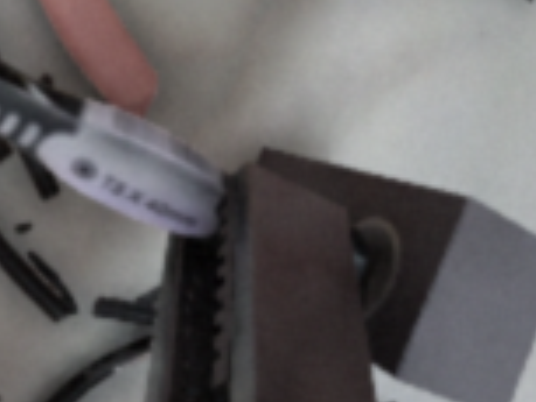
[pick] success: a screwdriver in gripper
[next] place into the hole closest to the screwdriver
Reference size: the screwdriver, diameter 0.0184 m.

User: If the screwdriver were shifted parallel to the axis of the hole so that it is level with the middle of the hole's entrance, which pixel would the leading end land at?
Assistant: (360, 279)
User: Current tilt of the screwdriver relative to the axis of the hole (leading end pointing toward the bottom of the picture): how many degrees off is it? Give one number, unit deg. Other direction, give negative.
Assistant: 1
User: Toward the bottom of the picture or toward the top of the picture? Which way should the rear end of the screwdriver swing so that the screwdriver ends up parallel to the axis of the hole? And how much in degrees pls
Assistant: 1 degree down
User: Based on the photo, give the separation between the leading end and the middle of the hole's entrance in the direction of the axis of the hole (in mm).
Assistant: 5.3
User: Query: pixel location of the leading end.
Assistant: (341, 270)
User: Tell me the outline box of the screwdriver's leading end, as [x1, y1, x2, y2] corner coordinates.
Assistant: [312, 229, 372, 314]
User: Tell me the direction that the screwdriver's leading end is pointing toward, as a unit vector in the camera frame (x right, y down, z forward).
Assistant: [0.78, 0.46, 0.42]
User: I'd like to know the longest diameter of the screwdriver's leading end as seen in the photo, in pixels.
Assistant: 91
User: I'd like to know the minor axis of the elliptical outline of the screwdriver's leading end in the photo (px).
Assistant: 52
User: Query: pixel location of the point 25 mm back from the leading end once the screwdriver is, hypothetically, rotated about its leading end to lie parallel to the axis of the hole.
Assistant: (240, 224)
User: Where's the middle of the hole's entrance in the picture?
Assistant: (360, 269)
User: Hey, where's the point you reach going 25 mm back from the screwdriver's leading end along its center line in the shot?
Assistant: (240, 221)
